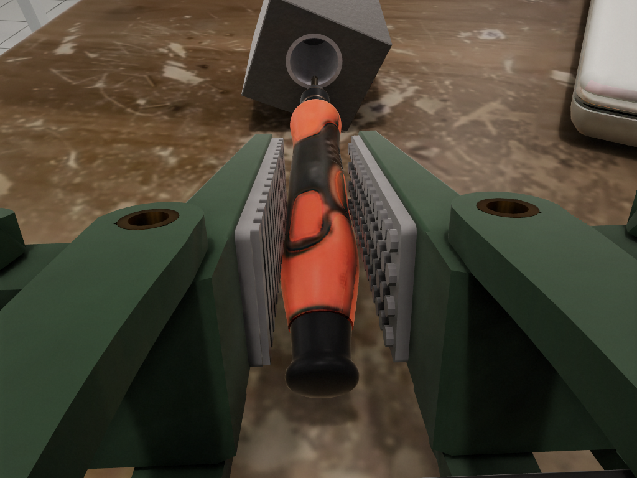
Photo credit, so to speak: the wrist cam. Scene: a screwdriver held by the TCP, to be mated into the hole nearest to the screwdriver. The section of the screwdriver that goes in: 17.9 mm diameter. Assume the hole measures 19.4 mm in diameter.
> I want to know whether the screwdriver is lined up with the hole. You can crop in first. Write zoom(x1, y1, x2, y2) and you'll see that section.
zoom(230, 0, 440, 210)
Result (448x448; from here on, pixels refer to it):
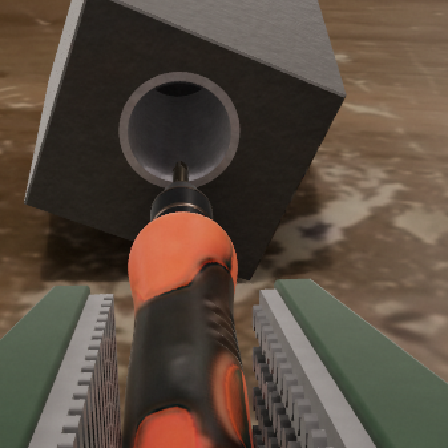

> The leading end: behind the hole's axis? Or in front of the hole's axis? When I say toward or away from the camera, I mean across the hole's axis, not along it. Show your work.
Leading end at [180, 162], hole at [179, 133]
Gap along the axis ≈ 2.9 mm
Pushed straight in, it lands at [179, 155]
Its miss has a component of 21.4 px away from the viewer
Scale that way ≈ 5.1 px/mm
Offset = 21.4 / 5.1 = 4.2 mm
Final answer: behind

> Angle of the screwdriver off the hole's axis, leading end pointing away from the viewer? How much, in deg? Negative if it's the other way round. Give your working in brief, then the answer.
Leading end at [180, 162]
50 mm back along its center line: [184, 325]
If it were straight, that would be at [183, 320]
The difference has a component of 5.2 px away from the viewer
At about 5.4 px/mm, that's 5.2 / 5.4 = 1.0 mm
Its rear end leans asin(1.0 / 50) = 1° that way, so its leading end points toward the viewer
Final answer: -1
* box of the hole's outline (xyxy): [127, 81, 230, 181]
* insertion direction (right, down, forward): [-0.02, -0.73, 0.68]
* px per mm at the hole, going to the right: 5.3
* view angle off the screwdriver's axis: 28°
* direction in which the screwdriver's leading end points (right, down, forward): [-0.02, -0.75, 0.66]
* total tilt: 1°
